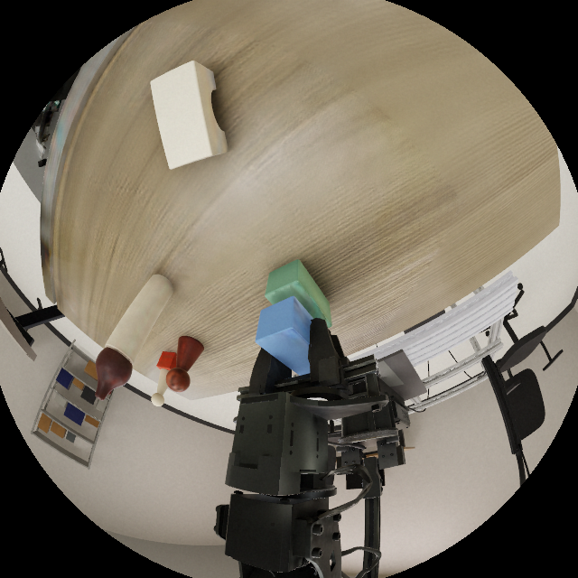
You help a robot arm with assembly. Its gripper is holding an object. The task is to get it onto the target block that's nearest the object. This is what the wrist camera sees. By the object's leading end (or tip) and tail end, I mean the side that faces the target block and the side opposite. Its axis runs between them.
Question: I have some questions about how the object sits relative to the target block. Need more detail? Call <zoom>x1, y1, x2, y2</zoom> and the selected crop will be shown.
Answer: <zoom>240, 260, 370, 390</zoom>
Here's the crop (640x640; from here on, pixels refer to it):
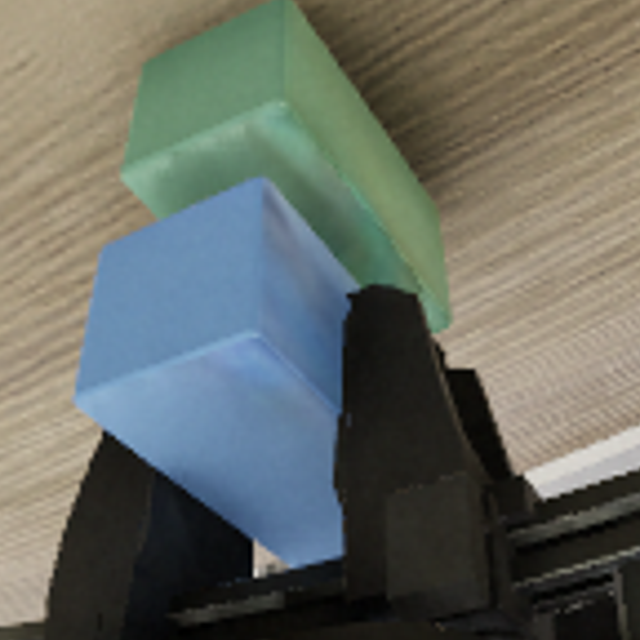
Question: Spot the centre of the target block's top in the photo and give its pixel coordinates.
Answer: (297, 259)
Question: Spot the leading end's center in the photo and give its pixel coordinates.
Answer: (291, 328)
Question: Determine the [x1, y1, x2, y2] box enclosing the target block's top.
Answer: [110, 97, 460, 381]
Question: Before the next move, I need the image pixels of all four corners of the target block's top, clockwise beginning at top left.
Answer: (110, 179), (272, 97), (460, 326), (315, 381)
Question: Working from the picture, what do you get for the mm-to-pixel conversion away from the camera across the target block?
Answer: 4.3
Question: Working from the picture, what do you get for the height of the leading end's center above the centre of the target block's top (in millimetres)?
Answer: 10.9
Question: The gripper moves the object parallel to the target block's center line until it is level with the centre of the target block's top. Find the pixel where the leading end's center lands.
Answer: (292, 276)
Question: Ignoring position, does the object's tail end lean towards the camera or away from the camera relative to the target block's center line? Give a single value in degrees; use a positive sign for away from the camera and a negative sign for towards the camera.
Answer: 0
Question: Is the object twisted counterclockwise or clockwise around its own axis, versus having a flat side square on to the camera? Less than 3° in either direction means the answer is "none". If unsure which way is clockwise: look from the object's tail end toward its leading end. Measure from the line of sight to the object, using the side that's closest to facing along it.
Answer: counterclockwise
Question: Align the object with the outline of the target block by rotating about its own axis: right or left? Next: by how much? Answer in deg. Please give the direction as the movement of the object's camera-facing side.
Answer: 1° left
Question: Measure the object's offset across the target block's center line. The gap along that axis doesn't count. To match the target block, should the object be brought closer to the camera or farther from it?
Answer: Closer
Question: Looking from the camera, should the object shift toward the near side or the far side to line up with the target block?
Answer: Near side
